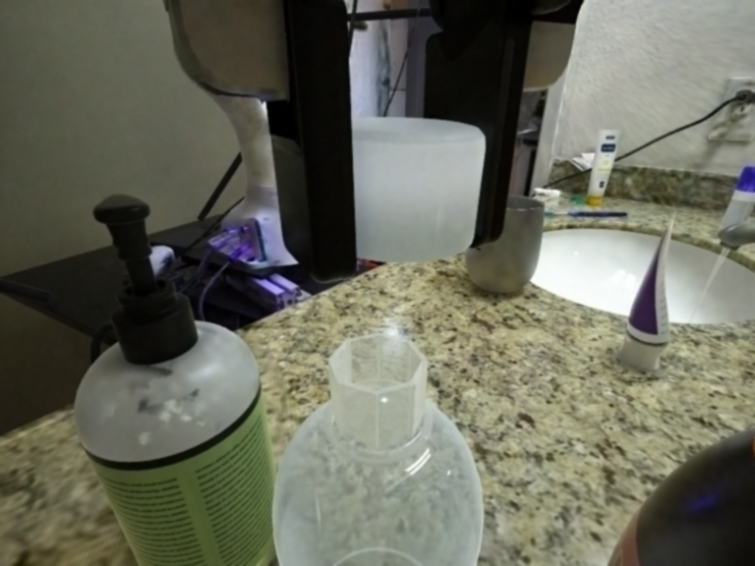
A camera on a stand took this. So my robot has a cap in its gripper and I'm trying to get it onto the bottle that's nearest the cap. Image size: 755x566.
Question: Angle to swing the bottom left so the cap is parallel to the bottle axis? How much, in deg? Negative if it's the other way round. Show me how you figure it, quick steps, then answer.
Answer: Bottom at x=396, y=231
10 mm back along its center line: x=399, y=179
If it were straight, that would be at x=397, y=178
The difference has a component of 1.2 px right
At about 5.53 px/mm, that's 1.2 / 5.53 = 0.2 mm
Its rear end leans asin(0.2 / 10) = 1° that way, so its bottom points left
So: -1

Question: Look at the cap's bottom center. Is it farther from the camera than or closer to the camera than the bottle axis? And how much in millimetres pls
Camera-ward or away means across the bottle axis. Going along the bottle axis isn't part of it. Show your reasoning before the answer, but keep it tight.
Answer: Bottom at x=396, y=231, bottle at x=378, y=359
Gap along the axis ≈ 32.7 mm
Pushed straight on, it lands at x=393, y=367
Its miss has a component of 7.3 px closer to the camera
Scale that way ≈ 2.67 px/mm
Offset = 7.3 / 2.67 = 2.7 mm
So: closer, 2.7 mm

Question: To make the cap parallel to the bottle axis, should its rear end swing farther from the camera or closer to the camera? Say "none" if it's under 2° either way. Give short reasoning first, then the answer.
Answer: If it were straight, the cap would be seen about 72° from end-on
It's seen about 69° from end-on
Its rear end leans 72 - 69 = 3° closer to the camera, so its bottom points farther from the camera
So: farther

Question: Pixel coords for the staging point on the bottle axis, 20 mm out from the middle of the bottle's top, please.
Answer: x=378, y=284
